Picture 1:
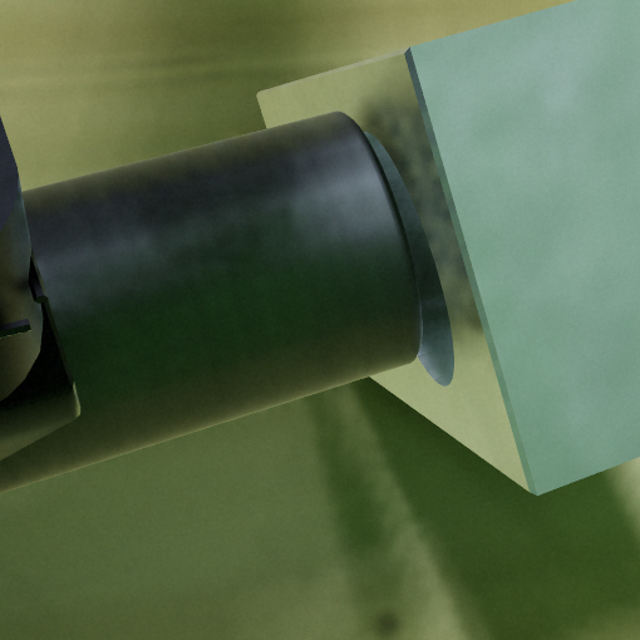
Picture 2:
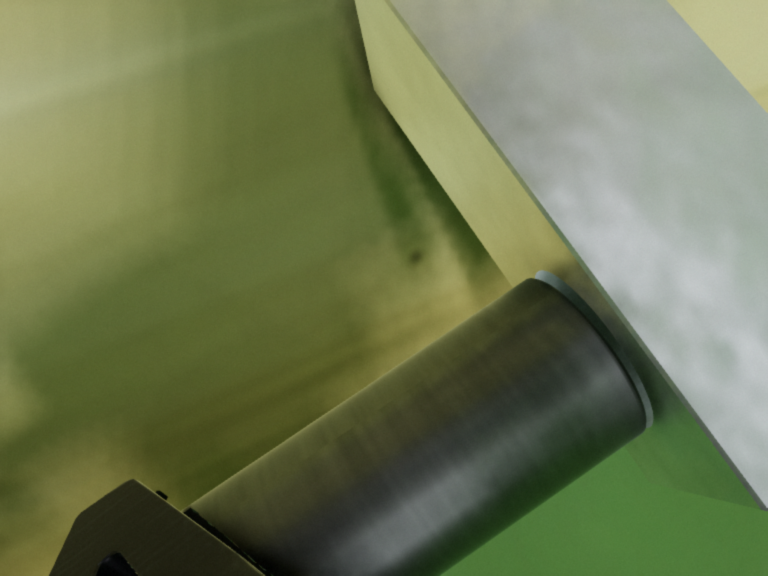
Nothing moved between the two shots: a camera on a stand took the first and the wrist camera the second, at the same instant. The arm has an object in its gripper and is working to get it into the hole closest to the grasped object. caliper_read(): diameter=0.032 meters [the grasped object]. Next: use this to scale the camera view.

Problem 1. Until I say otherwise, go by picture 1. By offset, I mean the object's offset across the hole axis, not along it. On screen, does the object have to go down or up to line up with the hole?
Down
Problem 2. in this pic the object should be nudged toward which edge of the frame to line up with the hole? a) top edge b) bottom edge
b
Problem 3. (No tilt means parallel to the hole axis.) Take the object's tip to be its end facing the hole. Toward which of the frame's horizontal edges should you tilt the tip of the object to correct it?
Toward the top edge
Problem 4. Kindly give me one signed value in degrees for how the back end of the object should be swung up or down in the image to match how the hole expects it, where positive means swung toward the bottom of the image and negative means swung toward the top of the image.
+2°
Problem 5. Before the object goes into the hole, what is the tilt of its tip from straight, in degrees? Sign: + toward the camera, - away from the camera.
-2°
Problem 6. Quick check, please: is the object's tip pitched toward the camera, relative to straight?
No
